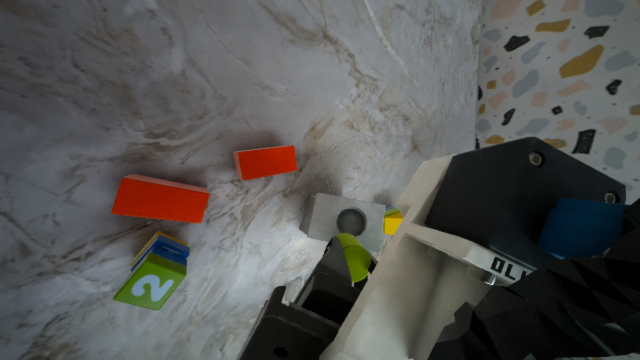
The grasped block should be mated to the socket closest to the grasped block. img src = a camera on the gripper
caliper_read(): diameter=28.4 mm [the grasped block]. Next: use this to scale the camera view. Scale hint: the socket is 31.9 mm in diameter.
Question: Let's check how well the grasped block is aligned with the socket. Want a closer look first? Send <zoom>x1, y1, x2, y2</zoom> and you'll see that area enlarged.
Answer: <zoom>240, 140, 410, 310</zoom>
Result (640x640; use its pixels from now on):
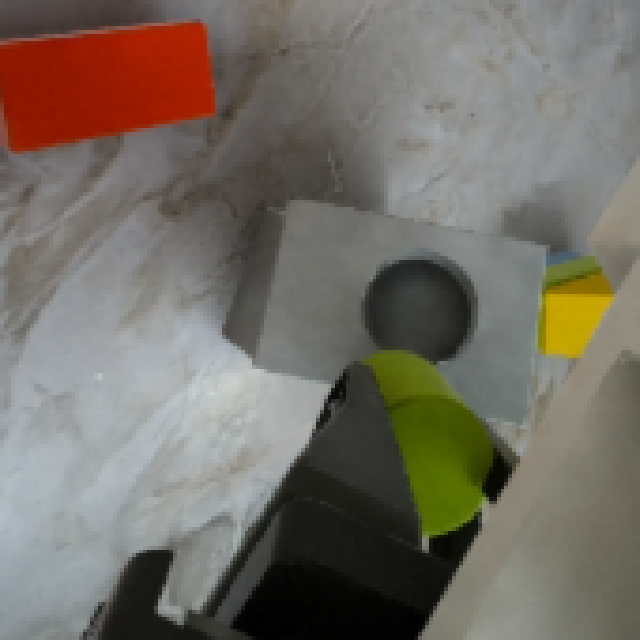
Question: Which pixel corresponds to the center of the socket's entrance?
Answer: [420, 307]
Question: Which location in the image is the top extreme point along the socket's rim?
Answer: [417, 249]
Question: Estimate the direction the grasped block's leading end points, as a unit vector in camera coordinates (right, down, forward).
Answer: [-0.05, 0.02, 1.00]
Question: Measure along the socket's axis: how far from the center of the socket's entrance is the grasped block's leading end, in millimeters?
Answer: Can't tell exactly from nearly end-on: roughly 9 to 31 mm. A look from the side would help.
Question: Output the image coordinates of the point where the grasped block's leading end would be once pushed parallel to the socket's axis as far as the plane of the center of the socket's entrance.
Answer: [391, 404]
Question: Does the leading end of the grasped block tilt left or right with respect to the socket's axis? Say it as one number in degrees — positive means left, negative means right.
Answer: +6.9
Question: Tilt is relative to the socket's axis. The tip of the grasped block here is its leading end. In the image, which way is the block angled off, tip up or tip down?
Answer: Tip up
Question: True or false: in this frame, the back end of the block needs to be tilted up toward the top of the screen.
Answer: True
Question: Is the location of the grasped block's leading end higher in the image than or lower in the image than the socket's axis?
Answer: Lower
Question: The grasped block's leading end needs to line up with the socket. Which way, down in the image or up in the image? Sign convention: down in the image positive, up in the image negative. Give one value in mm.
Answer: -25.4
